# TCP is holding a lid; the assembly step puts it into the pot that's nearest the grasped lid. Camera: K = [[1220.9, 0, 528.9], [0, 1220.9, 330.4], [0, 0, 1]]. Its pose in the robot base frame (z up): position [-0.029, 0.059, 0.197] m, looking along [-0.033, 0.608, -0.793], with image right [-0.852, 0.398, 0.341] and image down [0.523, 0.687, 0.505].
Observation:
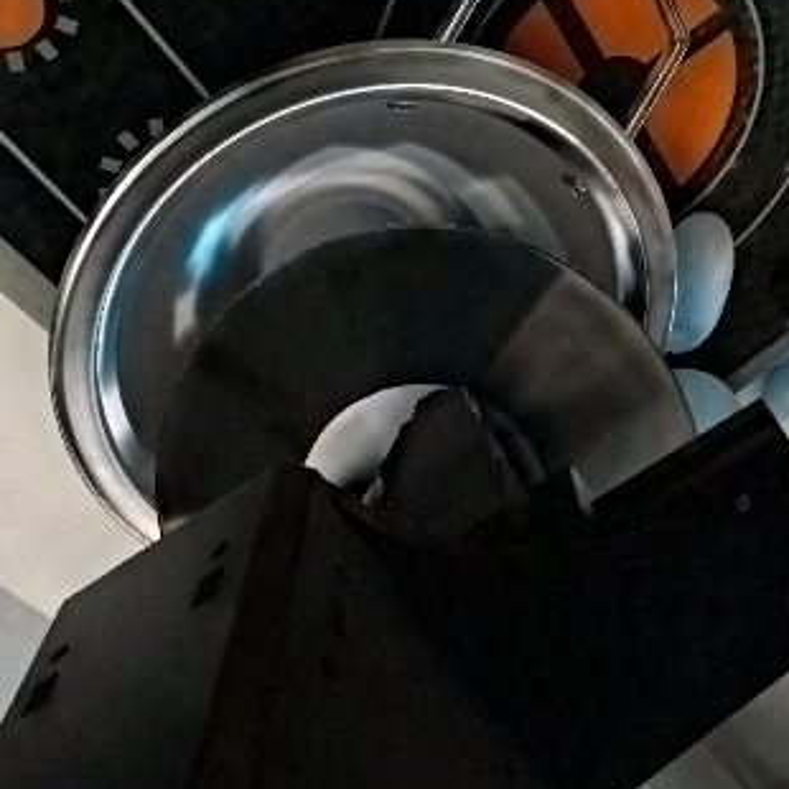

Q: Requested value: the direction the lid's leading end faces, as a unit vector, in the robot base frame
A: [-0.16, 0.53, -0.83]
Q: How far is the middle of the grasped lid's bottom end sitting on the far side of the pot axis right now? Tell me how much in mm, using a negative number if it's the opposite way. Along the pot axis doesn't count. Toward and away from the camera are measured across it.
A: +10
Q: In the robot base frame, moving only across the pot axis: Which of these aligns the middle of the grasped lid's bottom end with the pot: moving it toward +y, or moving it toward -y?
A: -y
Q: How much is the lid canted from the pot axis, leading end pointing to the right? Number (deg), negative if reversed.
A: +14
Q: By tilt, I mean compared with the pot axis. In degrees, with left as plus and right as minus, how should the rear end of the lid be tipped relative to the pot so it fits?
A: -14°
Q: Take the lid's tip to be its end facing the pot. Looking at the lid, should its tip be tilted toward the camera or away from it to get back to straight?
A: toward
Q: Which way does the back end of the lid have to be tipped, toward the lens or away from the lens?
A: Away from the lens
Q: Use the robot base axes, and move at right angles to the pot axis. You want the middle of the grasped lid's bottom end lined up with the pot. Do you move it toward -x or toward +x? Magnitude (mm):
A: 6 mm -x
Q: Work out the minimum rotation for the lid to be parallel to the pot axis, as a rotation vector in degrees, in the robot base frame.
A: [-32, -10, 0]
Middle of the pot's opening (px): [392, 352]
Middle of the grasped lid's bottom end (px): [427, 500]
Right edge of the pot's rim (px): [636, 240]
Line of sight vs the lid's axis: 18 degrees
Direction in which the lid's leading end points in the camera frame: [0.06, -0.14, 0.99]
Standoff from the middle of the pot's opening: 24 mm
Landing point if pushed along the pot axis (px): [387, 409]
